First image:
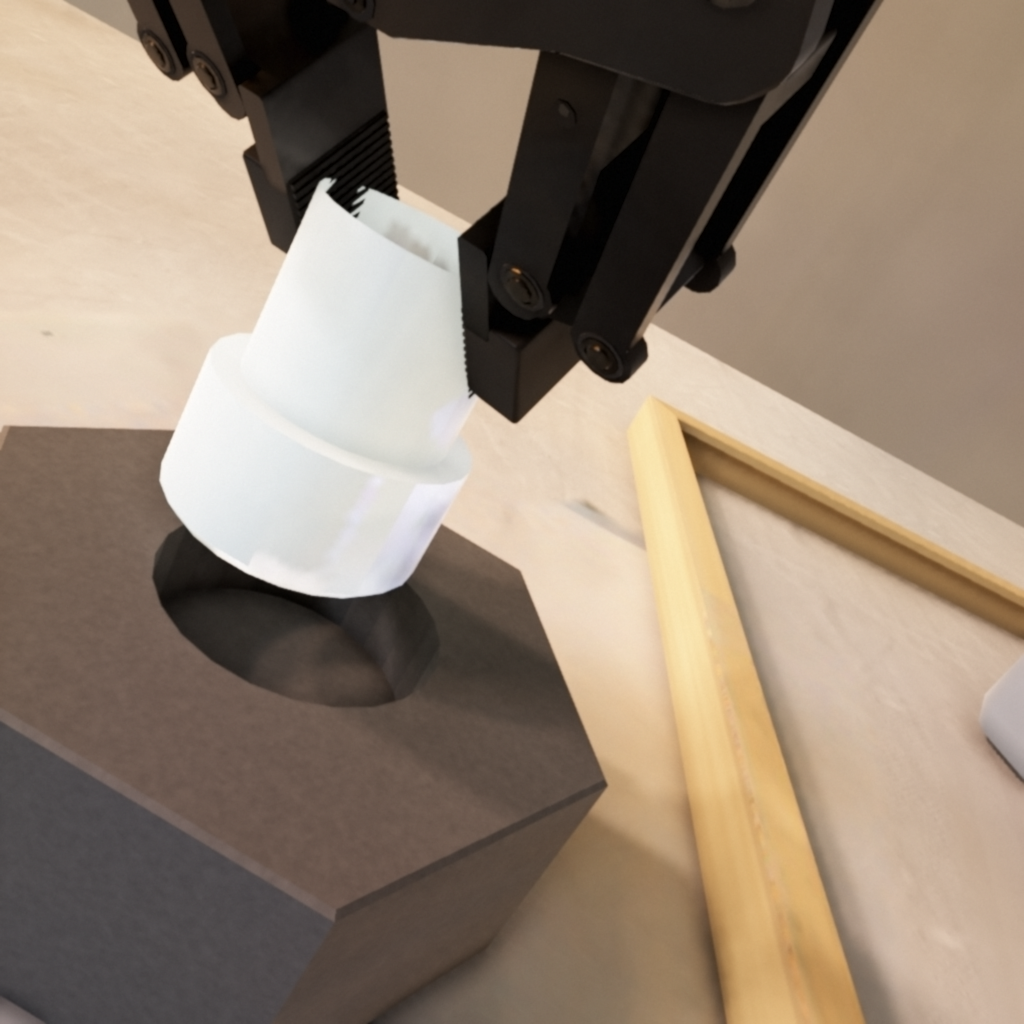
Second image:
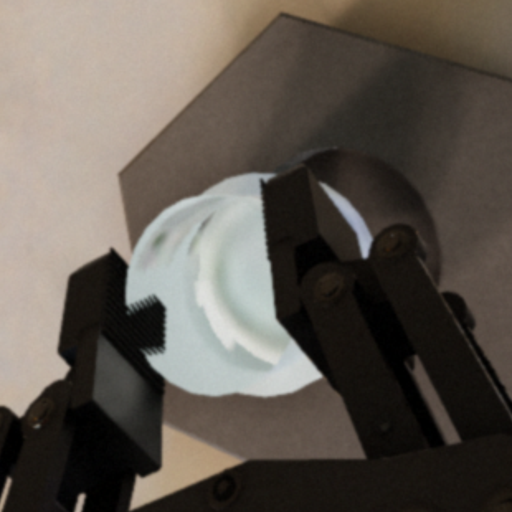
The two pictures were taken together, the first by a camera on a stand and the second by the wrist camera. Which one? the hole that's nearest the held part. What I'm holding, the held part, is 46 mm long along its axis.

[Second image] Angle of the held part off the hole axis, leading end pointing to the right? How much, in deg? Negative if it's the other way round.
1.4
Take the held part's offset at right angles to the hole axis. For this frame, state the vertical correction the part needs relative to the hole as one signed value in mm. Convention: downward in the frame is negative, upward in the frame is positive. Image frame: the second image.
+2.9 mm
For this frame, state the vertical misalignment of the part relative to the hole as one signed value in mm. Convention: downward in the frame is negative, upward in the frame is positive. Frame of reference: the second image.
-2.9 mm
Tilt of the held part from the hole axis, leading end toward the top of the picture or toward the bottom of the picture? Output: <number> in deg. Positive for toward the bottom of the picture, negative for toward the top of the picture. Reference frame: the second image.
1.8
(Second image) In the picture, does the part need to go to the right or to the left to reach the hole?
It needs to go to the right.
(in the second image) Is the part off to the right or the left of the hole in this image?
The left
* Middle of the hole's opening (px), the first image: (305, 601)
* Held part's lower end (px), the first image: (289, 523)
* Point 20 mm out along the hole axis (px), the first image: (359, 491)
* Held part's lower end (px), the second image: (289, 274)
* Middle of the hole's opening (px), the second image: (336, 256)
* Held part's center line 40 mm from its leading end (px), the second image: (221, 294)
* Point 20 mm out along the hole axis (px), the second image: (312, 266)
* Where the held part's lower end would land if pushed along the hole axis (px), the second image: (300, 270)
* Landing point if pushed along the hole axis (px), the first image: (269, 566)
